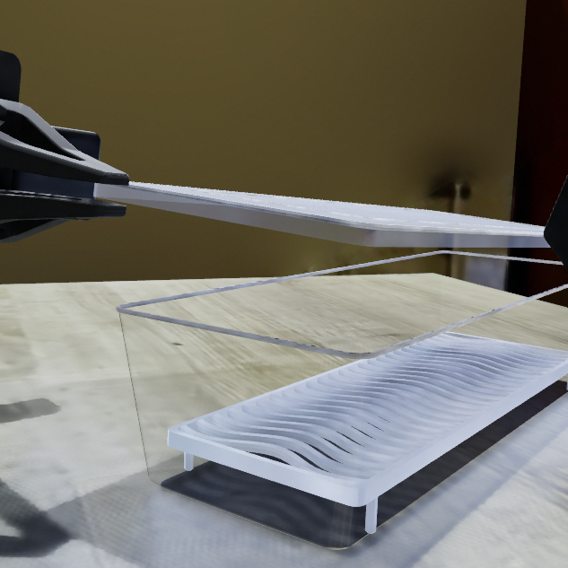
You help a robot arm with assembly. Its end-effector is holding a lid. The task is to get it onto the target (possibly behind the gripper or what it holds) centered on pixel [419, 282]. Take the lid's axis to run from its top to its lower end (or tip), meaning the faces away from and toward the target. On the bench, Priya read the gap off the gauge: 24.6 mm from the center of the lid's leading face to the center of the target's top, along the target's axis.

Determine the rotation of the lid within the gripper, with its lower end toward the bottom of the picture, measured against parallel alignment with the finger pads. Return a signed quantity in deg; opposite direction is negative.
89.8
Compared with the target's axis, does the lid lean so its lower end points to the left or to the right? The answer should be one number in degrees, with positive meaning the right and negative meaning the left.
-5.4
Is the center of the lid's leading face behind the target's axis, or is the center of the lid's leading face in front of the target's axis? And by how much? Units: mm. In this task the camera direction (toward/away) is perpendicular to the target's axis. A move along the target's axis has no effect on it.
Hard to tell from this view: somewhere between 10 mm in front and 3 mm behind. I'd look again from closer, or from another side.
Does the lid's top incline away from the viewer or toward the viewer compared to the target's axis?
Away
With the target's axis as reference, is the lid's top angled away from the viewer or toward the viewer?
Away
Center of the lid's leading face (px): [413, 228]
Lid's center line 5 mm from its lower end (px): [414, 217]
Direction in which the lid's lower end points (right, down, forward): [-0.13, 0.98, 0.14]
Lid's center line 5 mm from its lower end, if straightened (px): [413, 217]
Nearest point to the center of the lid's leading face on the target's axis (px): [422, 228]
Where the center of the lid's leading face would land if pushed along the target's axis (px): [410, 282]
